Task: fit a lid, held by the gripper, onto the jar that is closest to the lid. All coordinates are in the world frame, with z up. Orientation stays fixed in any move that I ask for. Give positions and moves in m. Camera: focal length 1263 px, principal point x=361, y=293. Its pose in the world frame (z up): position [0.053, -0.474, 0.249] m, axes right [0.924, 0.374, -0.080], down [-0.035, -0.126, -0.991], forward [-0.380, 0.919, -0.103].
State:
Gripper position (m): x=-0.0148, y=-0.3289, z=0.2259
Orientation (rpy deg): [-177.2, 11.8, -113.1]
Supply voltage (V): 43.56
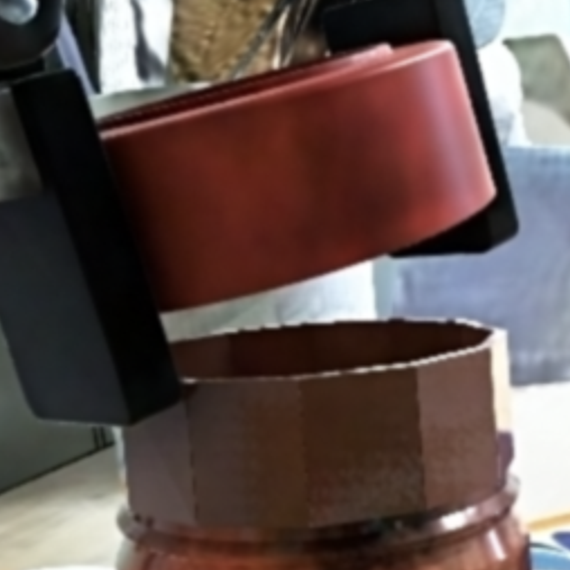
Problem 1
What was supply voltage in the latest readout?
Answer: 43.56 V

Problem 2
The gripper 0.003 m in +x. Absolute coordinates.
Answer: x=-0.0118, y=-0.3289, z=0.2259
